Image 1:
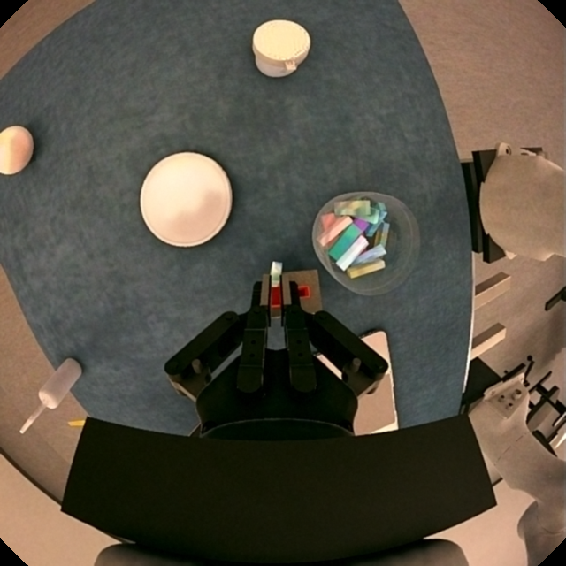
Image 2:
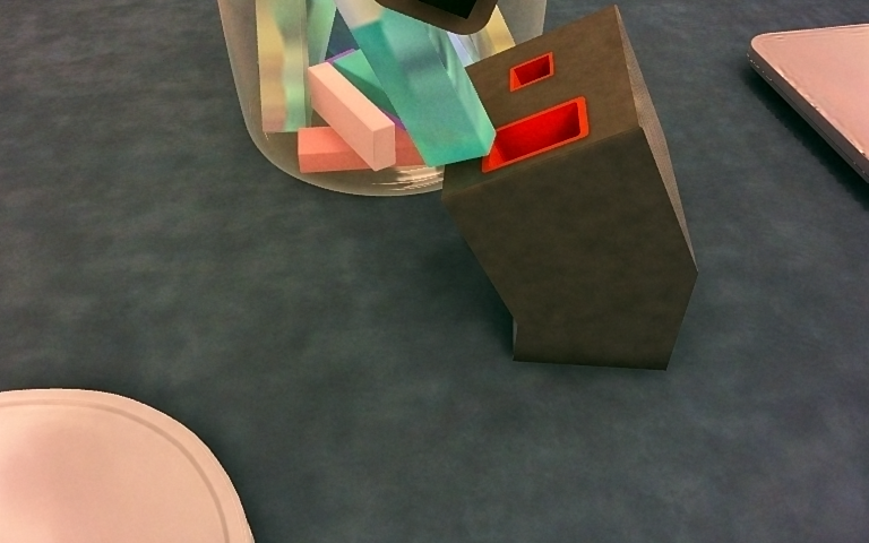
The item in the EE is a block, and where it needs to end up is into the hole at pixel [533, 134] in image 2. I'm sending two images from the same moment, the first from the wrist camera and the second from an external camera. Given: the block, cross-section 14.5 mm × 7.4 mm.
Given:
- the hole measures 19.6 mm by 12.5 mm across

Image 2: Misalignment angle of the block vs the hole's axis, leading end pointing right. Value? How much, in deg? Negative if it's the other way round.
-1
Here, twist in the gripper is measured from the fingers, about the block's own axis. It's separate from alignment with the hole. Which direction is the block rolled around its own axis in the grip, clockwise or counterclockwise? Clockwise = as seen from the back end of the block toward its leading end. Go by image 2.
Clockwise
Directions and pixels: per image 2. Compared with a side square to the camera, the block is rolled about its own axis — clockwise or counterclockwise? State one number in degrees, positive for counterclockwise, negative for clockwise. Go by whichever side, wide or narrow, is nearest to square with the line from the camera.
-30
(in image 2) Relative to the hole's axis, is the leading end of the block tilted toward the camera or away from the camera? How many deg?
1 degree toward
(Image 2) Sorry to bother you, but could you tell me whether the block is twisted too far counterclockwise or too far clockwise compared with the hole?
Clockwise
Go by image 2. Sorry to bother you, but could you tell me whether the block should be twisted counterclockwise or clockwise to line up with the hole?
Counterclockwise
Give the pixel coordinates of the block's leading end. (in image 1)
x=273, y=278
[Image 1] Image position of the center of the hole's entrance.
x=276, y=294
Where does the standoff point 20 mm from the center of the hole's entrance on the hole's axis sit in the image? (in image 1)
x=277, y=292
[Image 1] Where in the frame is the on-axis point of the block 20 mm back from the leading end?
x=274, y=275
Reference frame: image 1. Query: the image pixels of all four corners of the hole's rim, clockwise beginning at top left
x=268, y=284, x=282, y=283, x=284, y=304, x=270, y=305
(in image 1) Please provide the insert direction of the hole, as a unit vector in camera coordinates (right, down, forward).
[-0.07, 0.15, 0.99]
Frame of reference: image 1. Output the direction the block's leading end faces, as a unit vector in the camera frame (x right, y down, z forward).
[-0.09, 0.13, 0.99]
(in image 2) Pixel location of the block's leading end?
x=462, y=151
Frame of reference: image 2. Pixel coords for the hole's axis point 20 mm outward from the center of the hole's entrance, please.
x=493, y=53
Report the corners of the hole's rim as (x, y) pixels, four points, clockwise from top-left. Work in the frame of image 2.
x=490, y=134, x=577, y=101, x=580, y=134, x=489, y=168
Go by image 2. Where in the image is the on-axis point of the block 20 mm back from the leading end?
x=420, y=71
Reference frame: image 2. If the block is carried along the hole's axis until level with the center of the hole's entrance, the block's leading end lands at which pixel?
x=468, y=162
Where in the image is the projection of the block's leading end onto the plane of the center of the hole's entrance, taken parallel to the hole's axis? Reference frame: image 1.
x=273, y=279
